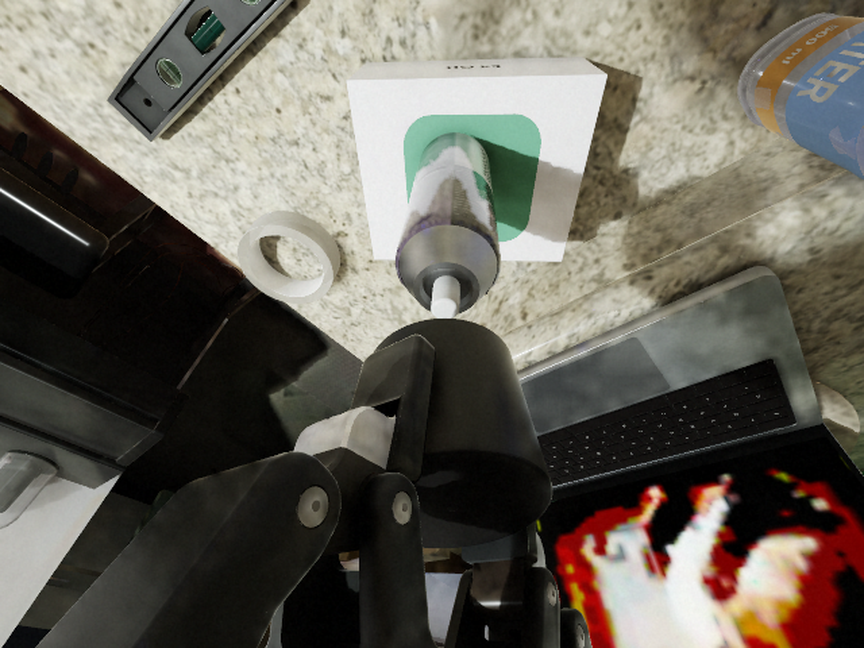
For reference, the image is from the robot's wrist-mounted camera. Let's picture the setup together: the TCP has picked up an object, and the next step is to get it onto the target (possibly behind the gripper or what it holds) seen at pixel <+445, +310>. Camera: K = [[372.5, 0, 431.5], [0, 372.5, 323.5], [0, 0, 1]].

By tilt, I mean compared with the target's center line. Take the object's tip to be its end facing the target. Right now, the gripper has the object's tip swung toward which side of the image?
Left
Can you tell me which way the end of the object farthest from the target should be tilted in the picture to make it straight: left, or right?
Left
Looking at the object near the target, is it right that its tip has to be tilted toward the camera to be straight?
Yes
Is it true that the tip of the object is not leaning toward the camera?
Yes
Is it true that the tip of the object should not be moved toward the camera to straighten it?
No
